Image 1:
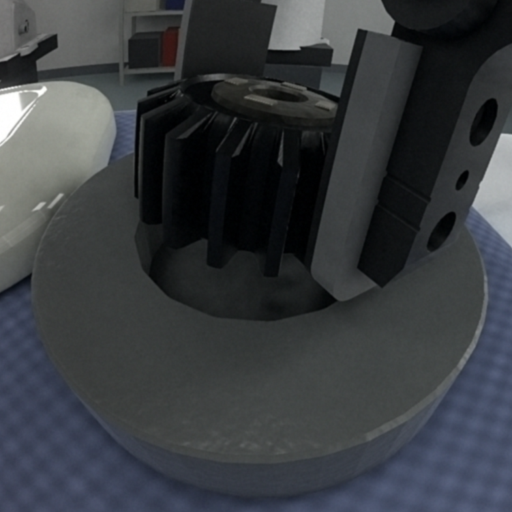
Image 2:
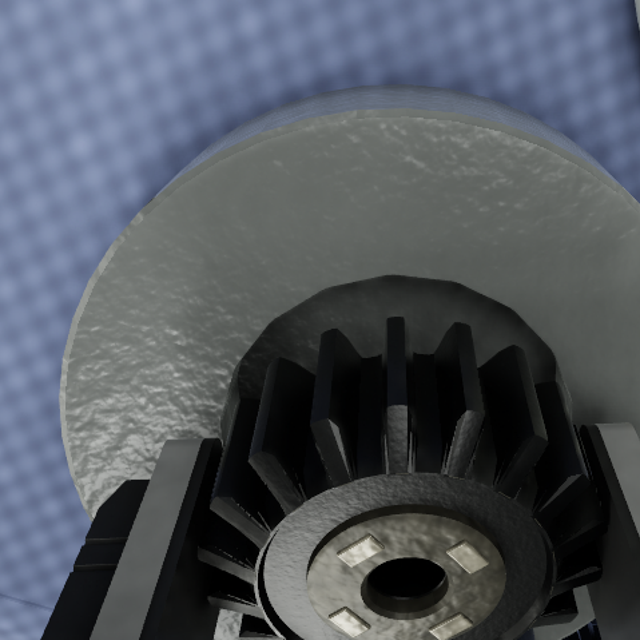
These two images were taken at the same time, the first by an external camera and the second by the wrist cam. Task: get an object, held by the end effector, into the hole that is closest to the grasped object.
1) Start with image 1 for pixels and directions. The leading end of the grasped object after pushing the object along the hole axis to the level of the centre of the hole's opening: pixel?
[258, 219]

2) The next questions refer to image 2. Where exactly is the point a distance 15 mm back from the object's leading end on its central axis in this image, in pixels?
[406, 540]

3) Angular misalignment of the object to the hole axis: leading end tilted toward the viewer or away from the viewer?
toward

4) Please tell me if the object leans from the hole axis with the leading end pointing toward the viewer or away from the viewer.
toward

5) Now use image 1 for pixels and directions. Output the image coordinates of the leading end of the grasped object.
[258, 198]

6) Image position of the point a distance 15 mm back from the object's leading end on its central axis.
[270, 130]

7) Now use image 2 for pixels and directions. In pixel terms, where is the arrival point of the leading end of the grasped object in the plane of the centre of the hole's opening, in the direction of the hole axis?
[403, 440]

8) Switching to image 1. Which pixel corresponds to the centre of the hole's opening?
[258, 221]

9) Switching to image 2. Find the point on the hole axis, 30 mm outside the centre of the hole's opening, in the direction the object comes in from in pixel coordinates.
[400, 578]

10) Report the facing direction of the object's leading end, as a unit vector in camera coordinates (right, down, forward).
[-0.07, -0.49, 0.87]

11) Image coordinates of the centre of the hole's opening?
[399, 438]

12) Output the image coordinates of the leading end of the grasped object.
[403, 460]

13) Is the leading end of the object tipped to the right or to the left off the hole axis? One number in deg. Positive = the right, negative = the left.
0

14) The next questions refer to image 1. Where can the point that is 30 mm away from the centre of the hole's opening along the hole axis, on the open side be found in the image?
[264, 84]

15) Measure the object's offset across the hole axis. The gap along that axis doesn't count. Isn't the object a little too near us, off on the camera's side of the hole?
No

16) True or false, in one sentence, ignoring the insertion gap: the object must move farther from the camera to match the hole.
False, it must not move farther from the camera.

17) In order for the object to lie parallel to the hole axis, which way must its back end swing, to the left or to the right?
left

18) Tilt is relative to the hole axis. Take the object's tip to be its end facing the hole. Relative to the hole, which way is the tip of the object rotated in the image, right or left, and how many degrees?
Left, 7 degrees
